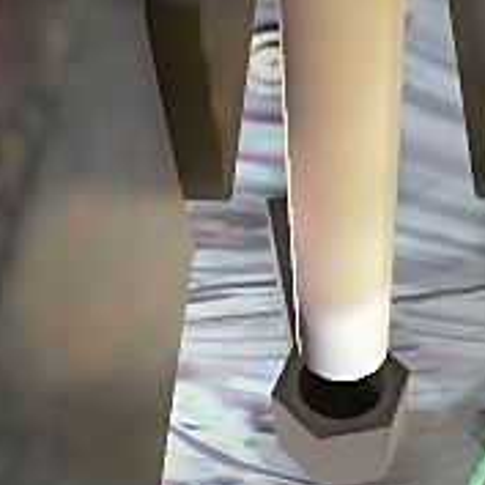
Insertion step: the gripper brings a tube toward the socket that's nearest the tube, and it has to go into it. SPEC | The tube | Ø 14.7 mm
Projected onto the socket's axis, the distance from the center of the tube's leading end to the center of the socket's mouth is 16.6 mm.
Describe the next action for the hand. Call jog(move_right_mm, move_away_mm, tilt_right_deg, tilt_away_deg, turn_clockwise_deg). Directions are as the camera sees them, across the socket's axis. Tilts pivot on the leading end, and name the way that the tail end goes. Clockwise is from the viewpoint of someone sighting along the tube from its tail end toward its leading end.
jog(-0.4, 1.5, 0, -4, 0)
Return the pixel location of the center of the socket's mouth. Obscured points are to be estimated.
(341, 382)
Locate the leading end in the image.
(343, 347)
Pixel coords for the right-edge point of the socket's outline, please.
(385, 381)
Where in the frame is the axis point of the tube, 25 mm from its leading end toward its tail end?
(342, 257)
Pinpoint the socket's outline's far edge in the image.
(340, 347)
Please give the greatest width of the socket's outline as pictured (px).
87
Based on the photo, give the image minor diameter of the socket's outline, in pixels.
71
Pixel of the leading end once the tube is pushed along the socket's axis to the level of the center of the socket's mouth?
(343, 389)
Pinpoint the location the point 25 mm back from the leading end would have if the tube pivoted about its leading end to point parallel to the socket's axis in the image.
(342, 267)
